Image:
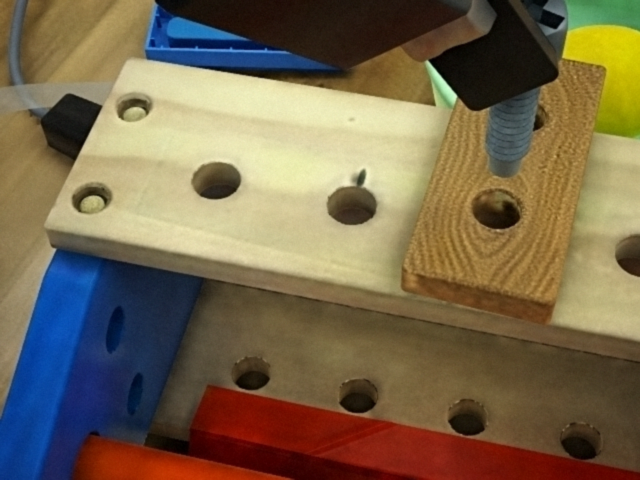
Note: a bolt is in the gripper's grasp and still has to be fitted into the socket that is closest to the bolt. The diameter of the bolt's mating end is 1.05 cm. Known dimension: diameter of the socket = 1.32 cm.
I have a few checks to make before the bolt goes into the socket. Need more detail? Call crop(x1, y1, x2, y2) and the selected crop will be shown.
crop(390, 50, 620, 280)
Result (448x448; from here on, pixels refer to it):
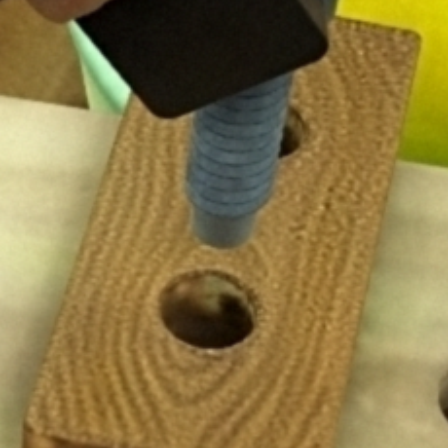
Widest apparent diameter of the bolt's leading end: 65 px
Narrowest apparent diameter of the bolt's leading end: 48 px
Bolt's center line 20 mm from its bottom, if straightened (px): (240, 121)
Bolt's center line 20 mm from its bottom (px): (238, 121)
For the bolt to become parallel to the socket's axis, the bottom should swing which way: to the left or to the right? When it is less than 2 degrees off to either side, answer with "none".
none
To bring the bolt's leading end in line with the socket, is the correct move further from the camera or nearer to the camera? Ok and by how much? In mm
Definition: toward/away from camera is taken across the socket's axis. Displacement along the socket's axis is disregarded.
Further, 0.1 mm
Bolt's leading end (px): (222, 226)
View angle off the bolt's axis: 41 degrees
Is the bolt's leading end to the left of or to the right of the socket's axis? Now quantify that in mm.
Left, 0.2 mm
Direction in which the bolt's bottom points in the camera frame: [0.03, 0.60, 0.80]
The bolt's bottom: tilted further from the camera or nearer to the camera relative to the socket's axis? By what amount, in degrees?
0 degrees
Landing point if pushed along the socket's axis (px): (207, 309)
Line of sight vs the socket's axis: 39 degrees
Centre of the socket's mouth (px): (209, 309)
